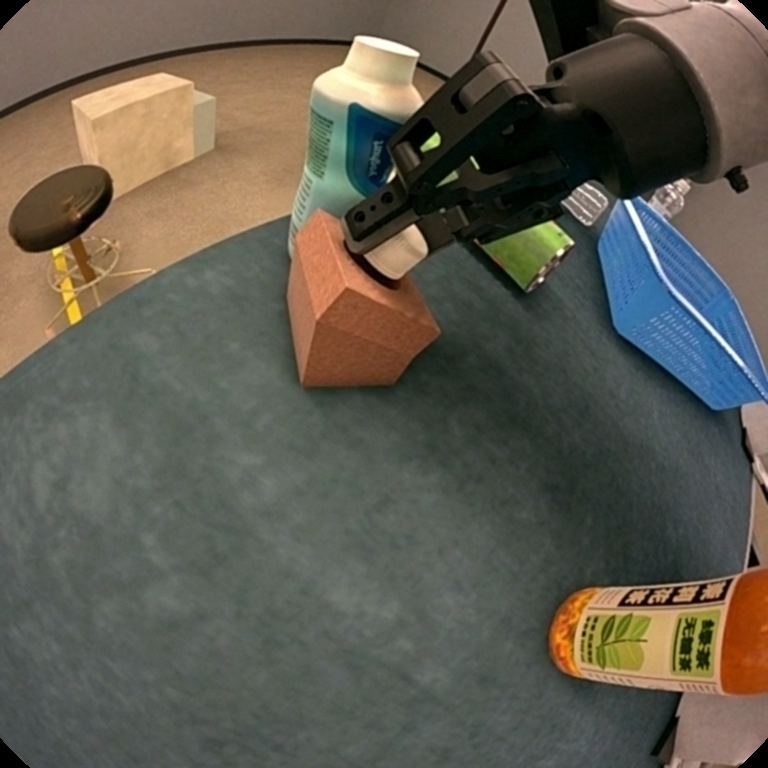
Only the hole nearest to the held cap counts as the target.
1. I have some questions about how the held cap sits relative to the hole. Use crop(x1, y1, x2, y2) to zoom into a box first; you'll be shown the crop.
crop(290, 210, 420, 340)
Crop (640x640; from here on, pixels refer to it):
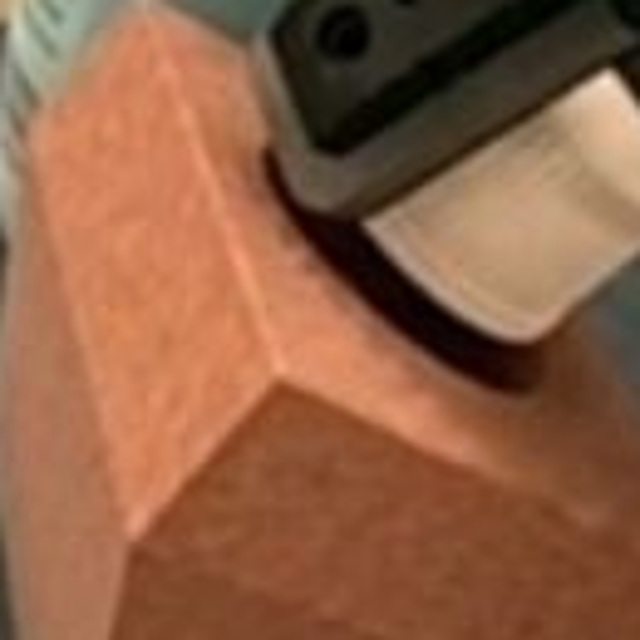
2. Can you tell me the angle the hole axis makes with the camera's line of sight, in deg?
72
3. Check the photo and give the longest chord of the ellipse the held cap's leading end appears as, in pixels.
359
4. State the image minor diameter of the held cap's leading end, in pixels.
120
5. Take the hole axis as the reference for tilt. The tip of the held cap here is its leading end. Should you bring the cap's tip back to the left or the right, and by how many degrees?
The right, 7°
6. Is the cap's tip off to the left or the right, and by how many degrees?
The left, 7°
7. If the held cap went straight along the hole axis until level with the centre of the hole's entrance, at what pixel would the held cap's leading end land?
[388, 233]
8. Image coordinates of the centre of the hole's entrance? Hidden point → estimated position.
[408, 261]
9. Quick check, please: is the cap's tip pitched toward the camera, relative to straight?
No
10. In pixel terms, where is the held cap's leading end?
[424, 195]
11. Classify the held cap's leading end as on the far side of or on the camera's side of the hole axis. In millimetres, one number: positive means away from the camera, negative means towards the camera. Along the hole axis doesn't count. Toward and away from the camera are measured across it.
2.4
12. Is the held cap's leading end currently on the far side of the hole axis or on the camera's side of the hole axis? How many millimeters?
2.4 mm to the far side
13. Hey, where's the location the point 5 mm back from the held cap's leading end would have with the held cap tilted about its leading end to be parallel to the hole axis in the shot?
[454, 164]
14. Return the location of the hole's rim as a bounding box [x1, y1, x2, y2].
[262, 135, 545, 396]
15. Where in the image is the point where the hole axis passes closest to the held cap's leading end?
[444, 222]
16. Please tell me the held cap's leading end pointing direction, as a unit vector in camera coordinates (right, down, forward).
[-0.73, 0.45, 0.51]
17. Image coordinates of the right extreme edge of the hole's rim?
[543, 385]
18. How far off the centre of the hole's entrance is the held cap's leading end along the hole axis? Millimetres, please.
6.1 mm
